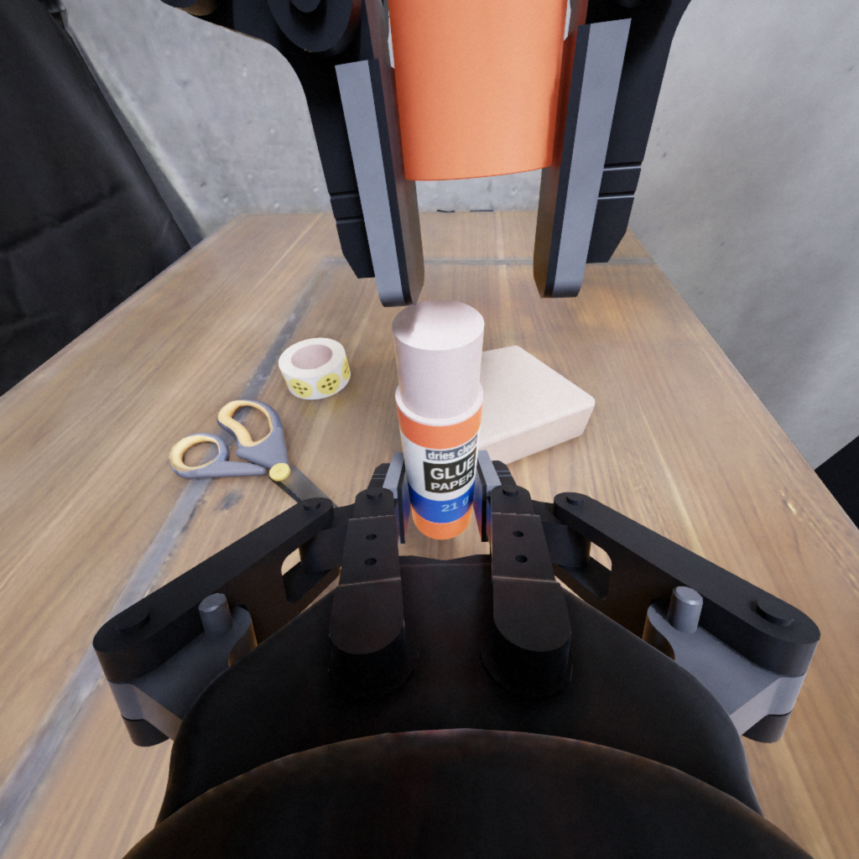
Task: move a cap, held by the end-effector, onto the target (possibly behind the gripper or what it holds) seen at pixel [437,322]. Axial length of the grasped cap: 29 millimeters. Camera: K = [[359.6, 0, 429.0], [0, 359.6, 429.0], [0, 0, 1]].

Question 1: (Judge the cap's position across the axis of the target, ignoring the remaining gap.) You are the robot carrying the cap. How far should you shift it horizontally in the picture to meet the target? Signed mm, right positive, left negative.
-7.9 mm
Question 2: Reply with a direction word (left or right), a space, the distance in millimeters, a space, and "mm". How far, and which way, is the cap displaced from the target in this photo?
right 7.9 mm
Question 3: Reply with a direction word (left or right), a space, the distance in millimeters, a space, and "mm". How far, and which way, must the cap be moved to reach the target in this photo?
left 7.9 mm
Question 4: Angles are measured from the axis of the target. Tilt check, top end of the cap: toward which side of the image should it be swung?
Right
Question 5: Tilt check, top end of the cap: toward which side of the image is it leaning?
Left
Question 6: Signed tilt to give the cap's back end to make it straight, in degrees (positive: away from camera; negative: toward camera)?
-9°
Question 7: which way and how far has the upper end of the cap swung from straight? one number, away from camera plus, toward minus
+9°
